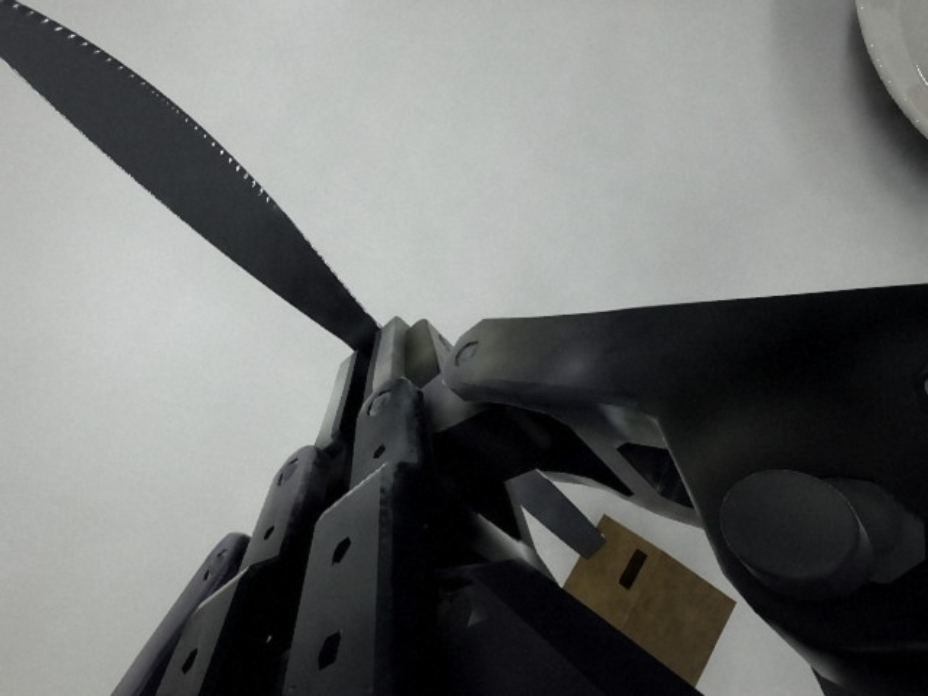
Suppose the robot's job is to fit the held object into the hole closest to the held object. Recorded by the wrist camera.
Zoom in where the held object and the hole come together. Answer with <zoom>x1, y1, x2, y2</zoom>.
<zoom>520, 440, 690, 610</zoom>
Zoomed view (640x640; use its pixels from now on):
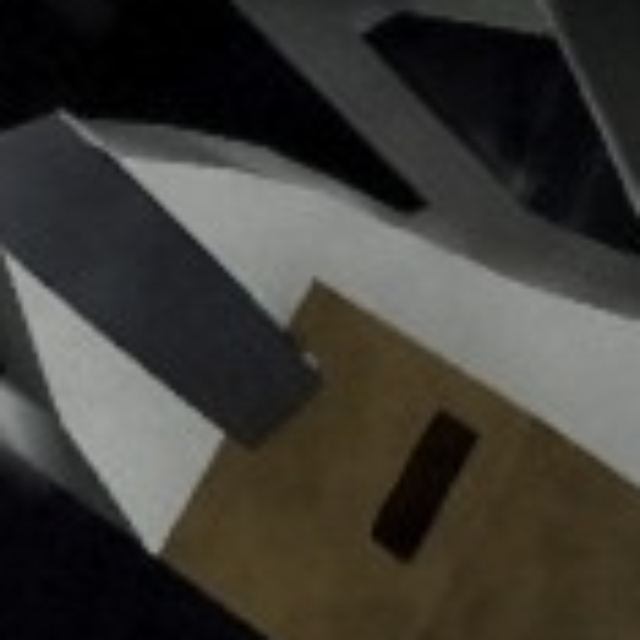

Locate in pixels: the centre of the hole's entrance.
(423, 485)

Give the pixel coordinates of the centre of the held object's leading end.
(282, 407)

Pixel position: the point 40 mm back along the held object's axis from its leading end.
(24, 173)

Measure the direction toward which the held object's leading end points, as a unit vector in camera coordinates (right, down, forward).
[0.66, 0.67, 0.35]

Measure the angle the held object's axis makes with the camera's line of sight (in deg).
41 degrees

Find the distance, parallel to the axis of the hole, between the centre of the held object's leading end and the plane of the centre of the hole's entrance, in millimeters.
12.0 mm

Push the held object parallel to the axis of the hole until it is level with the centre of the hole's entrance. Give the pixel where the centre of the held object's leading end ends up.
(355, 452)

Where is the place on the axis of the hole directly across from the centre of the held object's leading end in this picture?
(349, 439)

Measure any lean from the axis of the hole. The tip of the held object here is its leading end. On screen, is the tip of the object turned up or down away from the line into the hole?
down

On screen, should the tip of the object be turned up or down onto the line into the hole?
up

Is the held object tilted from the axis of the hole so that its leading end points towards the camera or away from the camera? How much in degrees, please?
Towards, 2 degrees

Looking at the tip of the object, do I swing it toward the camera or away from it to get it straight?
Away

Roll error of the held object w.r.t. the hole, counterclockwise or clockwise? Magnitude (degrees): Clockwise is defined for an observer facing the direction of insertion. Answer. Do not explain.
Clockwise, 14 degrees

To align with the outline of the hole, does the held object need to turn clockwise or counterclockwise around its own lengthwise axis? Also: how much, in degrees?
Counterclockwise, 14 degrees

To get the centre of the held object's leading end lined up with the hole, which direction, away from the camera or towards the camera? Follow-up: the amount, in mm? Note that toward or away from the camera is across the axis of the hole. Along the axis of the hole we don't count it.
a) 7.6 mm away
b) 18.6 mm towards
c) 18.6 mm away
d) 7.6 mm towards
d

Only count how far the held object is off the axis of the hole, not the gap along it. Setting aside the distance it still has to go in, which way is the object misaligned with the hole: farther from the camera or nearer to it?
Farther
